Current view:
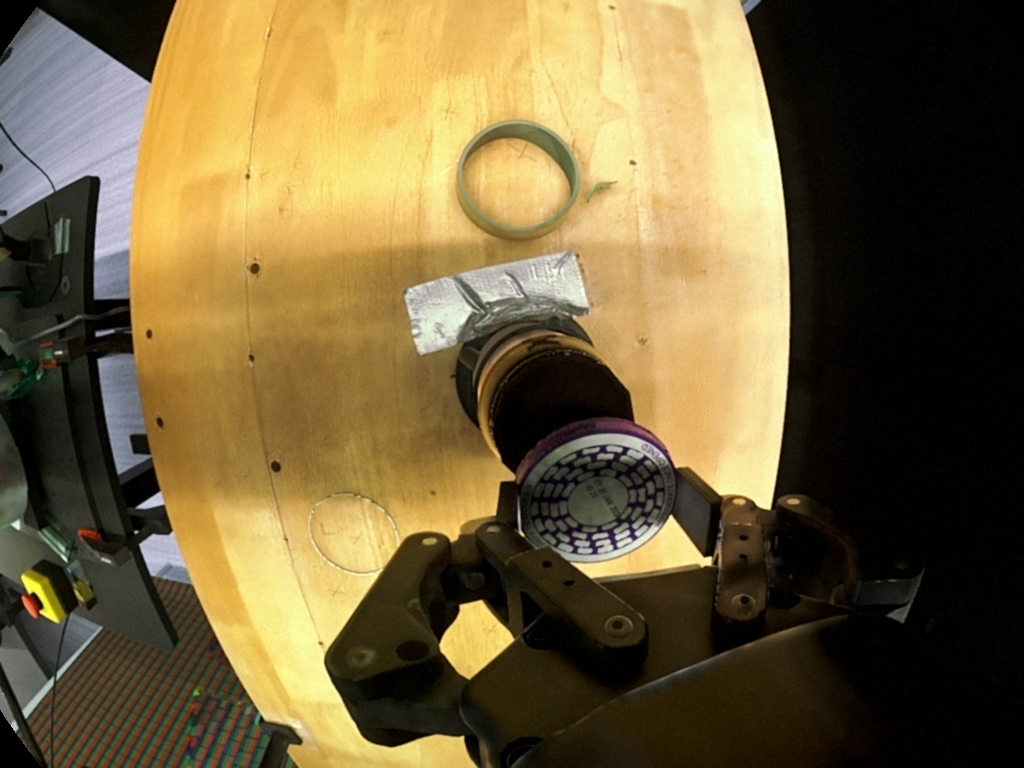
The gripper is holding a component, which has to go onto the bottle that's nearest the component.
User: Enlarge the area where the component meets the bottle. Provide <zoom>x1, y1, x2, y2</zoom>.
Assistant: <zoom>450, 280, 820, 650</zoom>
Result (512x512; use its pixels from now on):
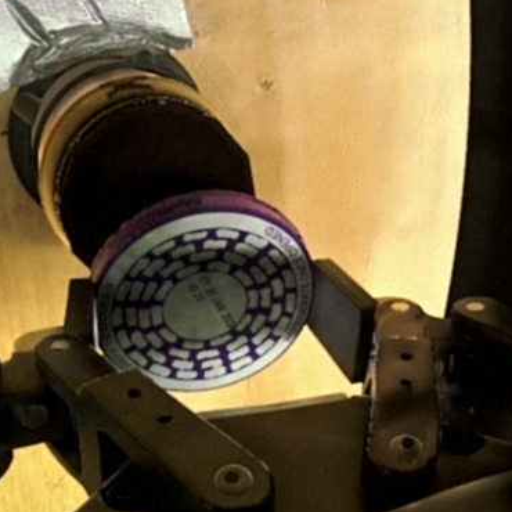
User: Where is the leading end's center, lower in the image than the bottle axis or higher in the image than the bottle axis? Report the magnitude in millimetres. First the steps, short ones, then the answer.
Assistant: Leading end at (201, 293), bottle at (161, 204)
Gap along the axis ≈ 11.6 mm
Pushed straight on, it lands at (191, 277)
Its miss has a component of 74.7 px toward the bottom of the picture
Scale that way ≈ 3.08 px/mm
Offset = 74.7 / 3.08 = 24.3 mm
Answer: Lower, 24.3 mm
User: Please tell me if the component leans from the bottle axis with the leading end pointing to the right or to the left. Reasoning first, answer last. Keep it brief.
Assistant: Leading end at (201, 293)
10 mm back along its center line: (207, 313)
If it were straight, that would be at (210, 307)
The difference has a component of 2.2 px to the left
At about 3.44 px/mm, that's 2.2 / 3.44 = 0.6 mm
Its tail end leans asin(0.6 / 10) = 3° that way, so its leading end points to the right
Answer: Right
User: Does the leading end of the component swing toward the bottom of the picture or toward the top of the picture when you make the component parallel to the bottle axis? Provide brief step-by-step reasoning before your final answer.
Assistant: Leading end at (201, 293)
10 mm back along its center line: (207, 313)
If it were straight, that would be at (210, 307)
The difference has a component of 5.8 px toward the bottom of the picture
At about 3.18 px/mm, that's 5.8 / 3.18 = 1.8 mm
Its tail end leans asin(1.8 / 10) = 10° that way, so its leading end points toward the top of the picture
Answer: Down
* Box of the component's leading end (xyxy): [86, 190, 308, 375]
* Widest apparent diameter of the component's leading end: 227 px
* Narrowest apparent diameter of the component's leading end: 180 px
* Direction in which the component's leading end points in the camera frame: [-0.01, -0.35, 0.94]
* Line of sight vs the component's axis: 37°
